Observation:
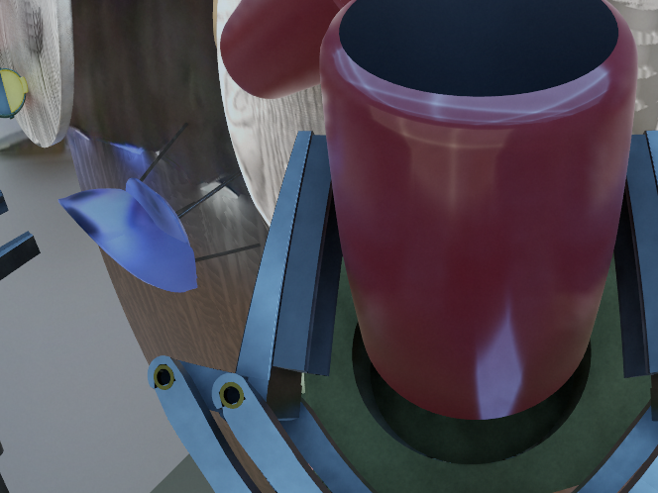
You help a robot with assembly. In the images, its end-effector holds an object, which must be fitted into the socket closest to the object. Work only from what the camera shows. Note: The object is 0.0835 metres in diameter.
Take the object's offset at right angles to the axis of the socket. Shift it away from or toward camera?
Toward
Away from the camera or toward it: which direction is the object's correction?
Toward the camera.
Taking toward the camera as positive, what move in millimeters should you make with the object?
12.4 mm
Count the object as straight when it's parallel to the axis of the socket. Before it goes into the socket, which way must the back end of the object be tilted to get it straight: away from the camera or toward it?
The back end must be tilted 8° toward the camera.
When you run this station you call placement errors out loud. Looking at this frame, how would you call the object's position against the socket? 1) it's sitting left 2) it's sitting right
2
